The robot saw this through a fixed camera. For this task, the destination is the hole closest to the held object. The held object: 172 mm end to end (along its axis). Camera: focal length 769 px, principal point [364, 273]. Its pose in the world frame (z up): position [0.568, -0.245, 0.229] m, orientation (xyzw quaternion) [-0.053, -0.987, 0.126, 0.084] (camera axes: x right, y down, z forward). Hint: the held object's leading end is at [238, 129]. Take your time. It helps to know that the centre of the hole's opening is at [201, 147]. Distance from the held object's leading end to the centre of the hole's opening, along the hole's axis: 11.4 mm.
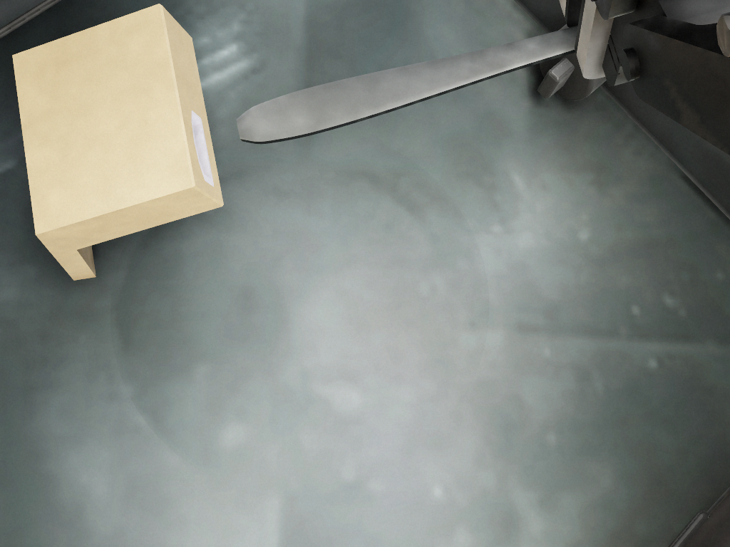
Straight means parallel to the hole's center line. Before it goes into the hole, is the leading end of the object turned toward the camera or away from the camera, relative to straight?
toward

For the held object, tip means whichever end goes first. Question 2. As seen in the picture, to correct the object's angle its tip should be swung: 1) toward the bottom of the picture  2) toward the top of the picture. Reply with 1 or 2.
1

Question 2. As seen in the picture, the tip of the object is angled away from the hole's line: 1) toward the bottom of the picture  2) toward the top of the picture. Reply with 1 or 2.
2

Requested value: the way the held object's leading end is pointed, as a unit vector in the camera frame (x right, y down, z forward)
[-0.97, 0.24, 0.09]

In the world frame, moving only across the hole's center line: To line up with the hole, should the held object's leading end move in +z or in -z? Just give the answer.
-z

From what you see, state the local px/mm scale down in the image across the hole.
4.3

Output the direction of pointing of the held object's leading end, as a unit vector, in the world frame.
[0.95, 0.09, -0.29]

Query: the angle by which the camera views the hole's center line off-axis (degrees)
72

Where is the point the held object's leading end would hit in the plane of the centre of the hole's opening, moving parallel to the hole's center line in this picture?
[193, 144]

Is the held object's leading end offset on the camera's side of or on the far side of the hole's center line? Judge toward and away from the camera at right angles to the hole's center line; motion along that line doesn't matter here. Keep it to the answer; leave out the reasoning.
Camera's side

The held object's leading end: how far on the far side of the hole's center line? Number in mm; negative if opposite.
-4

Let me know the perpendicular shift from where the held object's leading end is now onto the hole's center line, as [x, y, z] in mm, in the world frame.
[-1.5, -0.9, -4.0]

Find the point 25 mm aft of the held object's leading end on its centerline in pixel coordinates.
[342, 102]

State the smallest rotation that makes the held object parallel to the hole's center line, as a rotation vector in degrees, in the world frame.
[0, 5, 0]

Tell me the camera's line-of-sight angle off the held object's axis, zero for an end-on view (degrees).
79

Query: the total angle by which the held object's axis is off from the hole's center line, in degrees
5
